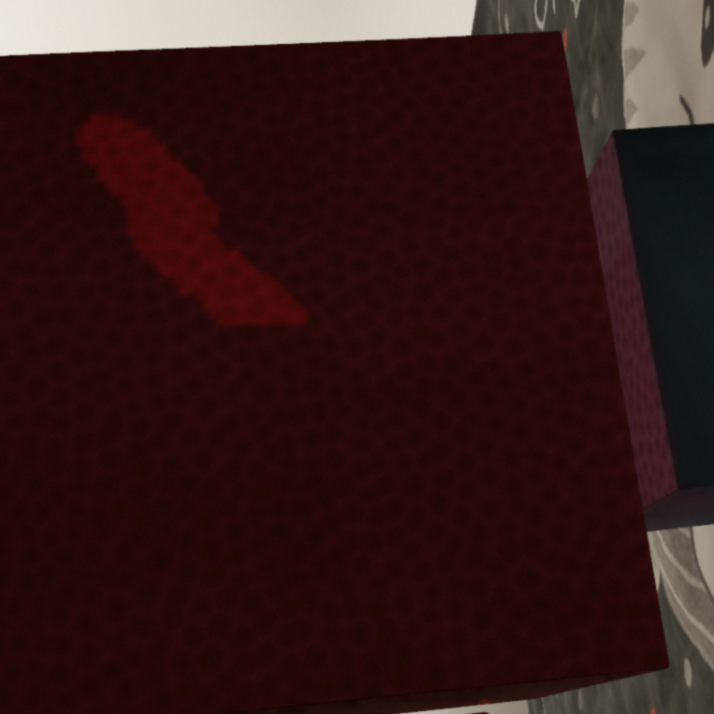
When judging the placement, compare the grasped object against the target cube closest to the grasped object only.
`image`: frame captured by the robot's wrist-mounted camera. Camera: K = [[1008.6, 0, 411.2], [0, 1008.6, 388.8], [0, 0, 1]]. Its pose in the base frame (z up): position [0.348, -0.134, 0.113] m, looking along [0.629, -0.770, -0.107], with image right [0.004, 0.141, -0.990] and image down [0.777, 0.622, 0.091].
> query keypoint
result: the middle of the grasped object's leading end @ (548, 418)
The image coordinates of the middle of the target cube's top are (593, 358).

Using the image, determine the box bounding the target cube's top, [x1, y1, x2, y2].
[536, 128, 678, 540]

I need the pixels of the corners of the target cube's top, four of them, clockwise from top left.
(611, 128), (678, 493), (579, 540), (536, 268)

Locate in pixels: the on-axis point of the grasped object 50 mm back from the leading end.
(287, 438)

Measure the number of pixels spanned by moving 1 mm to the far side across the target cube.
1.6

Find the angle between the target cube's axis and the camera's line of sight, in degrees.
74 deg

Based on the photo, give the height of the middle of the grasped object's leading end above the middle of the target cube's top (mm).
6.5 mm

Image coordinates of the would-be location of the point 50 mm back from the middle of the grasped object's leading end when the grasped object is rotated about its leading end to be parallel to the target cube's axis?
(287, 443)

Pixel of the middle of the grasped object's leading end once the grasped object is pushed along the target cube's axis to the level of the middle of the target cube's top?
(581, 415)

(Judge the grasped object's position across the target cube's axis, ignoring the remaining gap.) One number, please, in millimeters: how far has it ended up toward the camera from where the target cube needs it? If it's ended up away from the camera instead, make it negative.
-11.9 mm

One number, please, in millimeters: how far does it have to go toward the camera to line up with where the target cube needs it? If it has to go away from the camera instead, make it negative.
+11.9 mm

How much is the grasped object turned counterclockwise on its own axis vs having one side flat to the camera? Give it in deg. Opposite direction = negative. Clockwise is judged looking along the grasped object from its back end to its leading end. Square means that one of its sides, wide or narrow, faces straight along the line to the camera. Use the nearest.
+16

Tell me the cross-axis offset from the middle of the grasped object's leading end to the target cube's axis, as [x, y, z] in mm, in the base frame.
[-15.6, 2.5, 0.0]

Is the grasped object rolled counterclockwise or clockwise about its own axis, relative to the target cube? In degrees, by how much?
Counterclockwise, 4 deg

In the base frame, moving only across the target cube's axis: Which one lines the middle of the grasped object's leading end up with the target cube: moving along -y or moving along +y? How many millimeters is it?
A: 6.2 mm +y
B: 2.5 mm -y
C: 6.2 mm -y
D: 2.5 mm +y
D

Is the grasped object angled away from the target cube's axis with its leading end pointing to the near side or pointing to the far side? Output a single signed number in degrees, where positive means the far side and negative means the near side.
-1

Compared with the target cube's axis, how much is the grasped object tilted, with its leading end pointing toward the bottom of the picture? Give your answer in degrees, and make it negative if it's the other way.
+1

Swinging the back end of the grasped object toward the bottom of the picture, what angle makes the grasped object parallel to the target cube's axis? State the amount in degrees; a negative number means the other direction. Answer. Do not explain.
+1

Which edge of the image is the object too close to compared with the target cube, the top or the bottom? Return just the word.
bottom

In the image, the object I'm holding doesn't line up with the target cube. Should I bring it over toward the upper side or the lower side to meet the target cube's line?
upper
